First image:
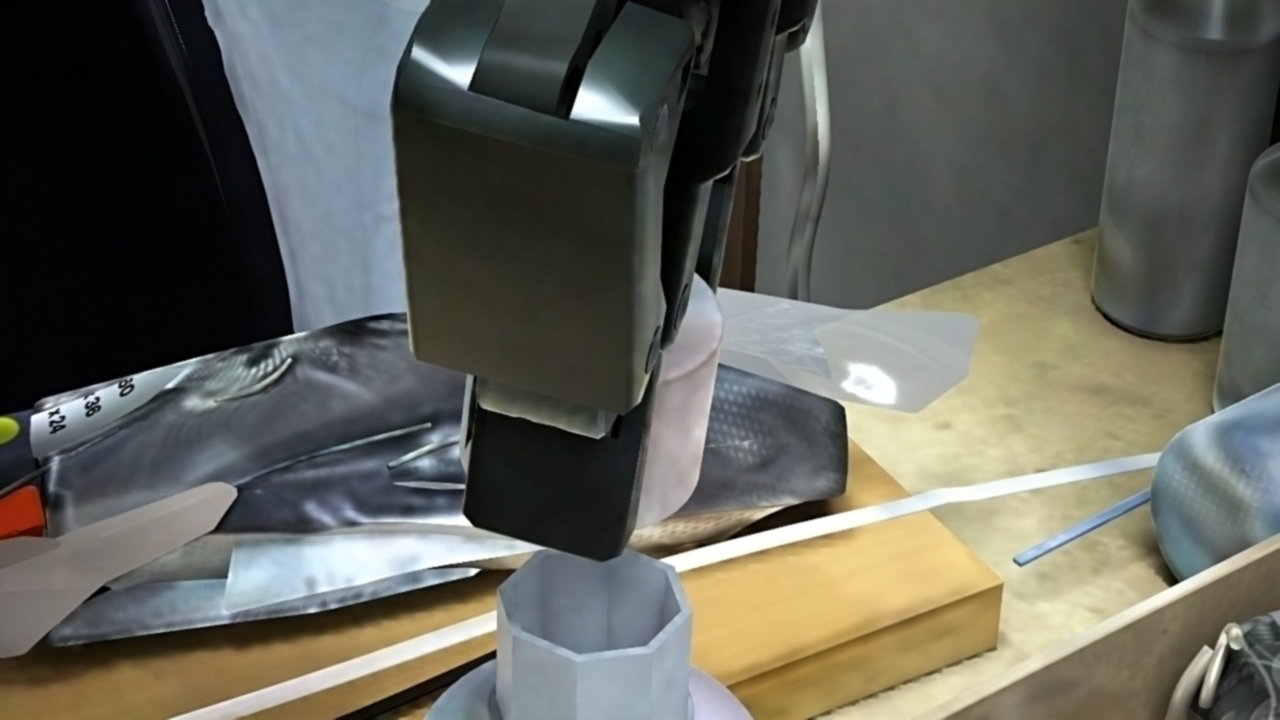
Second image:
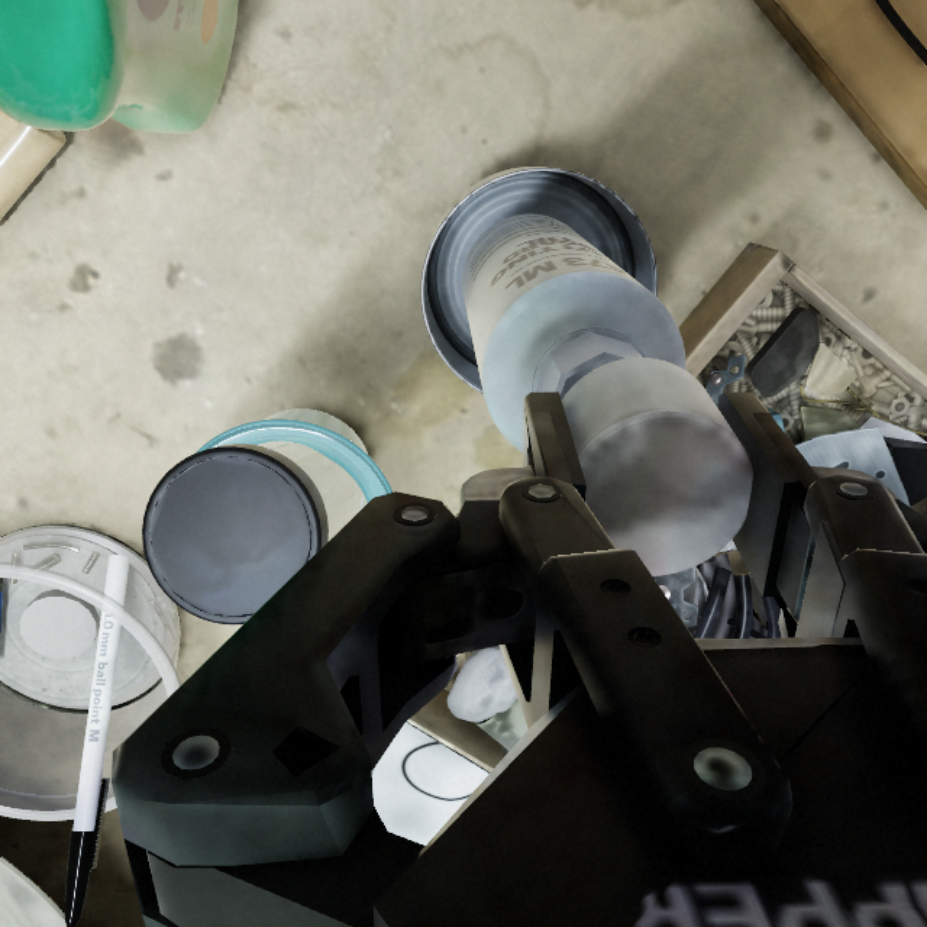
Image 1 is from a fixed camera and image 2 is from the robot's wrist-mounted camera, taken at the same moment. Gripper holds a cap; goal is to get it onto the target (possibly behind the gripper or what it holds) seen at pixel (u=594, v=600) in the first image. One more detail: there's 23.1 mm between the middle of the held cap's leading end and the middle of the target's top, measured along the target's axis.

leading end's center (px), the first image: (579, 457)
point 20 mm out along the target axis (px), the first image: (597, 482)
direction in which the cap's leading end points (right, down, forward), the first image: [-0.12, 0.79, 0.60]
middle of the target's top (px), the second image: (606, 411)
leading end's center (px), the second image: (632, 435)
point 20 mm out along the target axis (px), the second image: (625, 443)
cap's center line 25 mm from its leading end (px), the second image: (659, 497)
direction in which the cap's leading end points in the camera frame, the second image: [-0.01, -0.45, 0.89]
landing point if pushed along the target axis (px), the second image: (609, 399)
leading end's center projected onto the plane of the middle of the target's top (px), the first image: (575, 594)
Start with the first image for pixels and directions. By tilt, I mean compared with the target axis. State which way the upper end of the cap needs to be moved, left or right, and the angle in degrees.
Left, 5 degrees
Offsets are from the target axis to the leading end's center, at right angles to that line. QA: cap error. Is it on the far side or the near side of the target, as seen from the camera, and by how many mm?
Far side, 1 mm
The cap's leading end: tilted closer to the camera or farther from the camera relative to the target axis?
farther
